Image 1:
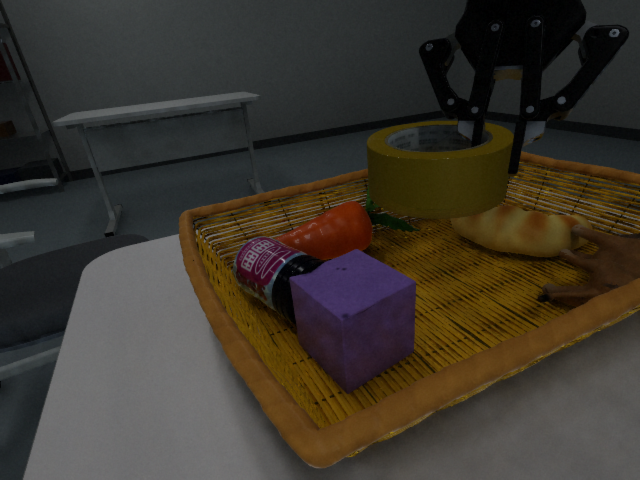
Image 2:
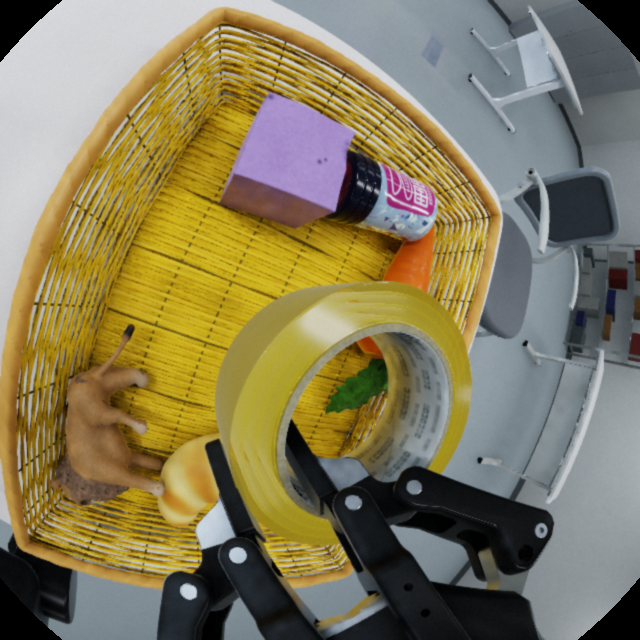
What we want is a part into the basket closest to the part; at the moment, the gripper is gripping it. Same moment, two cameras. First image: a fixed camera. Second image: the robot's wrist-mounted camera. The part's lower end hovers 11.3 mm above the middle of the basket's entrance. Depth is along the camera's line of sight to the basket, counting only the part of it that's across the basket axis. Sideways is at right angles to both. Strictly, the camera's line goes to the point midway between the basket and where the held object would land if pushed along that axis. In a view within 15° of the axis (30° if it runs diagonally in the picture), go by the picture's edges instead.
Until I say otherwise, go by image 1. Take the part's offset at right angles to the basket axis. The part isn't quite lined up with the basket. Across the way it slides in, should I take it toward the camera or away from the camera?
toward
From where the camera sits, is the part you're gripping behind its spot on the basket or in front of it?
Behind
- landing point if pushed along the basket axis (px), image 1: (433, 201)
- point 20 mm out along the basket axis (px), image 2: (314, 378)
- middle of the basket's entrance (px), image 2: (296, 366)
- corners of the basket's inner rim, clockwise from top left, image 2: (241, 1), (499, 211), (347, 578), (25, 547)
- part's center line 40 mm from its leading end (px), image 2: (375, 428)
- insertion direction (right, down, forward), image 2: [-0.46, -0.12, 0.88]
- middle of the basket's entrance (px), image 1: (438, 210)
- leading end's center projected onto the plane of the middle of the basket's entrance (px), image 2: (317, 390)
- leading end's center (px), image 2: (328, 398)
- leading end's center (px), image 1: (434, 189)
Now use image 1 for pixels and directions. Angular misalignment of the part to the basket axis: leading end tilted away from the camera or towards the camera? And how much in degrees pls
away, 3°
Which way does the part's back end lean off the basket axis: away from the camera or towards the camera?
towards
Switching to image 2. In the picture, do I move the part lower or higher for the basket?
Move it higher in the picture.
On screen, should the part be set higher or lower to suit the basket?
higher
